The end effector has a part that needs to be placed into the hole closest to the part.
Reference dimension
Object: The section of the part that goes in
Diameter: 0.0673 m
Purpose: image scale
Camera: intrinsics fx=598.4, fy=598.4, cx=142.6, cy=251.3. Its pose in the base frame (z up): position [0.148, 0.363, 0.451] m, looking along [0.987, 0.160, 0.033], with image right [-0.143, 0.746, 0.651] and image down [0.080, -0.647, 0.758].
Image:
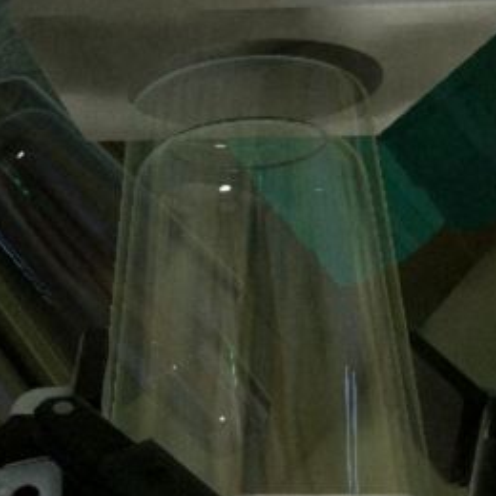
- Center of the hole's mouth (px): (250, 93)
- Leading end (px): (244, 103)
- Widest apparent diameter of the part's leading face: 228 px
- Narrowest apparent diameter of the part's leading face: 88 px
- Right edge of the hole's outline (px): (381, 84)
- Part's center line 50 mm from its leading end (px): (250, 285)
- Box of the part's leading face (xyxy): [134, 50, 361, 139]
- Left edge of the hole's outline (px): (128, 100)
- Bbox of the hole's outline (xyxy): [125, 38, 383, 128]
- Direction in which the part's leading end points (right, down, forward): [-0.01, -0.99, 0.15]
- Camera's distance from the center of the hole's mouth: 17.2 cm
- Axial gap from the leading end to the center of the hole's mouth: 3 mm
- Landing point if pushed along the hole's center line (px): (244, 94)

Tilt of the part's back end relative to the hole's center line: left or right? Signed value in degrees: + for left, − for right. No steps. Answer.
-1

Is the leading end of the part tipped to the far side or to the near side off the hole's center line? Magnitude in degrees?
Far side, 4 degrees

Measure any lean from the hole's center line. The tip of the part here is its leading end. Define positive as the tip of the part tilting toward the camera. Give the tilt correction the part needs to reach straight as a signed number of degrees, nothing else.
4

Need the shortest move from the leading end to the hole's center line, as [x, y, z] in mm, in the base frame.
[-1.4, 0.9, 0.8]

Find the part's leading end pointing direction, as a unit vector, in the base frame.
[0.07, 0.66, -0.75]

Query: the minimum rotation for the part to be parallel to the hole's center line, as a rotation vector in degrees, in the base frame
[0, 3, 3]
